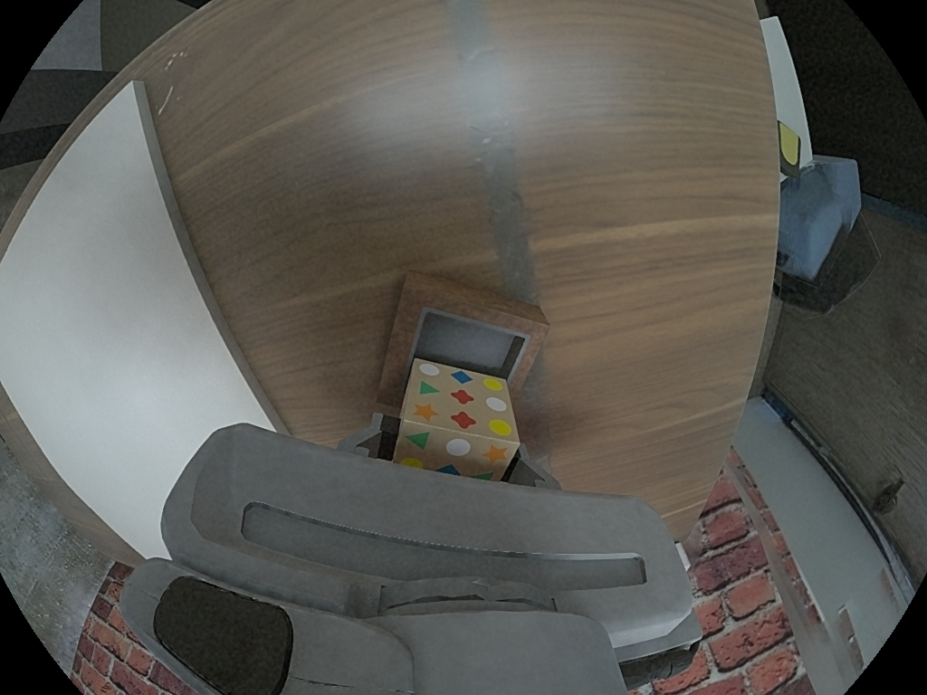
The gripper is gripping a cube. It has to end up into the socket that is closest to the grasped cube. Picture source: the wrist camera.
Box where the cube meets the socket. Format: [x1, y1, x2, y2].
[340, 260, 590, 510]
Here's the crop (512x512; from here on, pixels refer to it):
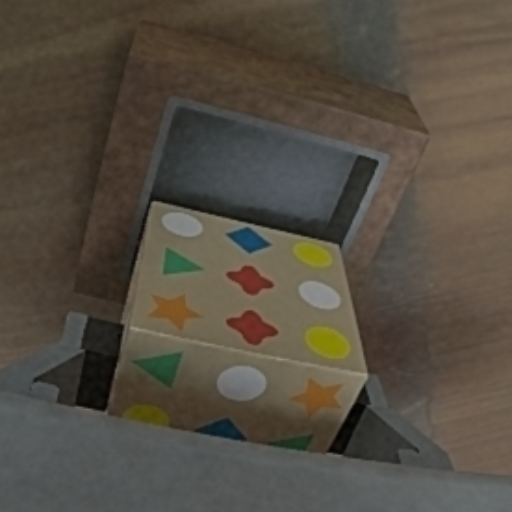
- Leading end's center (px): [222, 296]
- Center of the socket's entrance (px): [248, 220]
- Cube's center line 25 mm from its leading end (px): [221, 353]
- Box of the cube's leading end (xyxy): [115, 198, 339, 377]
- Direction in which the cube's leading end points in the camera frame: [-0.03, -0.47, 0.88]
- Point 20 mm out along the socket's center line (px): [251, 263]
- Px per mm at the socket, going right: 3.6
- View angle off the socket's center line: 33°
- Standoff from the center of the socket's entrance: 1.8 mm
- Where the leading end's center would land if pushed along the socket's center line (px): [222, 293]
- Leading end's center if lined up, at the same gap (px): [249, 224]

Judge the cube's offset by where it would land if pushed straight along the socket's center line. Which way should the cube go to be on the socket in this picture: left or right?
right

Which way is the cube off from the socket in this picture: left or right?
left

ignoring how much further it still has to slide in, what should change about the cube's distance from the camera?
make it closer

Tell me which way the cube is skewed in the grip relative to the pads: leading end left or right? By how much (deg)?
0°

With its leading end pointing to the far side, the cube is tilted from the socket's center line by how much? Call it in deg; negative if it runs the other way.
1

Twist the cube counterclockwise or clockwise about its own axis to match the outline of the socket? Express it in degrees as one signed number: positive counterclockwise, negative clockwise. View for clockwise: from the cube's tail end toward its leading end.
-1

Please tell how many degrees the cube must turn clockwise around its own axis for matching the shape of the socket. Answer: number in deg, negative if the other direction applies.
1

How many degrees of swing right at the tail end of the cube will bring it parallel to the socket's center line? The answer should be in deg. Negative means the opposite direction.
1

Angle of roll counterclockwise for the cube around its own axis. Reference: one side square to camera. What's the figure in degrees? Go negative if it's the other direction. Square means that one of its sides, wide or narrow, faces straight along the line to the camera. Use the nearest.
-15
